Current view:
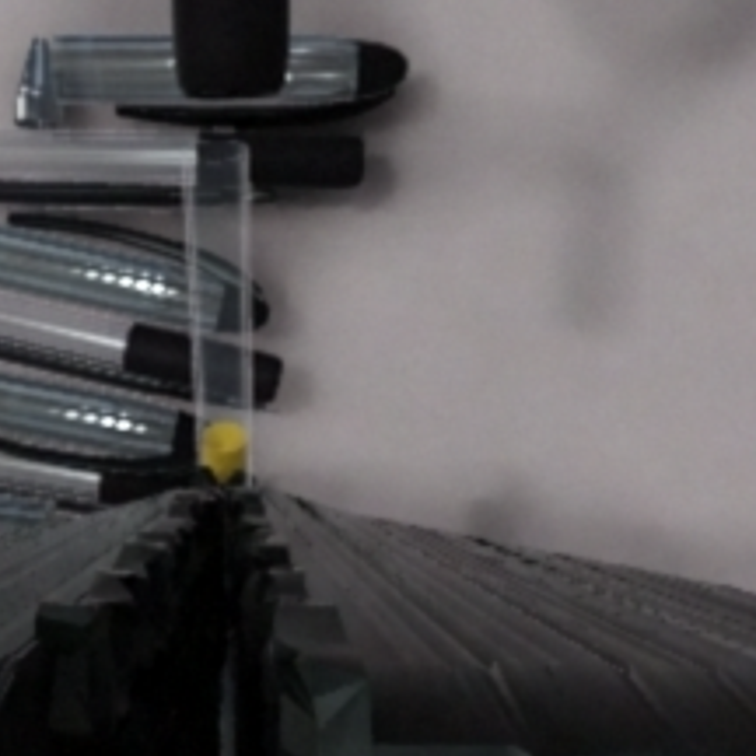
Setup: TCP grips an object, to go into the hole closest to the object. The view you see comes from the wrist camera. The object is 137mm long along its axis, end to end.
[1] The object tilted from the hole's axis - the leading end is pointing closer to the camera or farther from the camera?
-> closer

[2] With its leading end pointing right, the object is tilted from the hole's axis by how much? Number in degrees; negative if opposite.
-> 0
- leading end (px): (215, 150)
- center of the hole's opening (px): (231, 93)
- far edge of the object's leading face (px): (215, 138)
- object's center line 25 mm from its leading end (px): (222, 390)
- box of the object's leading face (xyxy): [181, 138, 248, 163]
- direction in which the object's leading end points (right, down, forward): [-0.05, -0.83, -0.55]
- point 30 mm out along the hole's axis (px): (242, 439)
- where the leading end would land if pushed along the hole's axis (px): (213, 94)
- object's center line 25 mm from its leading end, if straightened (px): (225, 434)
